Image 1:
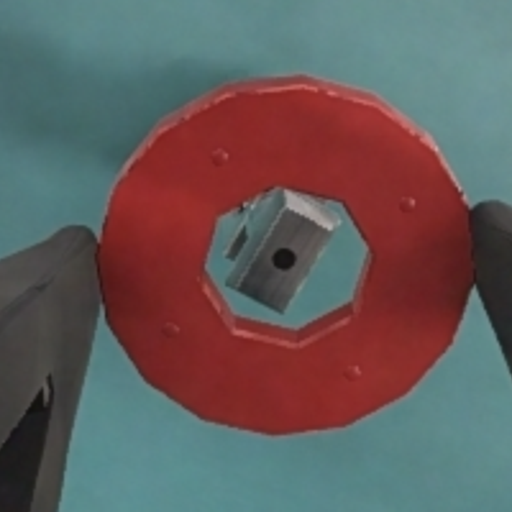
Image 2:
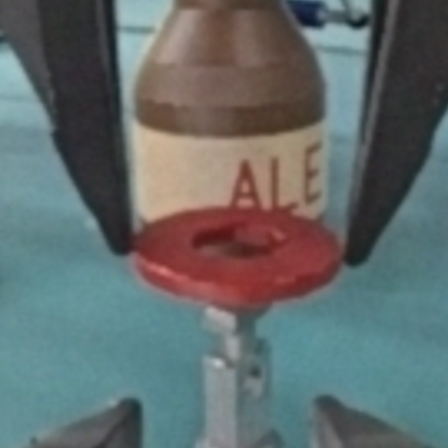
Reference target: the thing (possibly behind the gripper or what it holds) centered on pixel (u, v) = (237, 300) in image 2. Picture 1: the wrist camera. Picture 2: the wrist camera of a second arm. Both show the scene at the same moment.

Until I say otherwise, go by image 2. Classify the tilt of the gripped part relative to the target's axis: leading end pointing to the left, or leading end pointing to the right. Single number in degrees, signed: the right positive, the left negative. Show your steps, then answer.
Leading end at (236, 261)
10 mm back along its center line: (237, 216)
If it were straight, that would be at (236, 217)
The difference has a component of 1.8 px to the right
At about 4.92 px/mm, that's 1.8 / 4.92 = 0.4 mm
Its rear end leans asin(0.4 / 10) = 2° that way, so its leading end points to the left
Answer: -2

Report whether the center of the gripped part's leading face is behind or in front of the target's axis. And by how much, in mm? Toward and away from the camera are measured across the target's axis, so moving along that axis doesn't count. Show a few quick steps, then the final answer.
Image 2: leading end at (236, 261), target at (237, 300)
Image 1: leading end at (286, 251), target at (284, 259)
Let g be the gap along the axis, d the offset away from image 2's camera, and s the offset to the right in image 2
s ≈ 0.1 mm
In image 2 it looks 8.2 mm out along the axis: 0.89 g + 0.46 d = 8.2
In image 1 it looks -0.9 mm out along the axis: 0.37 g + 0.93 d - 0.07 s = -0.9
Solving: g = 12.2 mm, d = -5.8 mm
Answer: 5.8 mm in front
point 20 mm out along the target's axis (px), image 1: (295, 324)
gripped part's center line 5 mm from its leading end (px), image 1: (287, 268)
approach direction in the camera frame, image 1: [-0.08, -0.24, 0.97]
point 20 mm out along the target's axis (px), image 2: (235, 216)
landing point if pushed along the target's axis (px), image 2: (237, 313)
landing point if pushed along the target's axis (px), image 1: (279, 215)

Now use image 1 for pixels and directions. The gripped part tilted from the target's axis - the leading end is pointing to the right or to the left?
right

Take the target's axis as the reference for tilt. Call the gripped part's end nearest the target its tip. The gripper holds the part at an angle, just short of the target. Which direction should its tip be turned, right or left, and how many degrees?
Left, 2 degrees
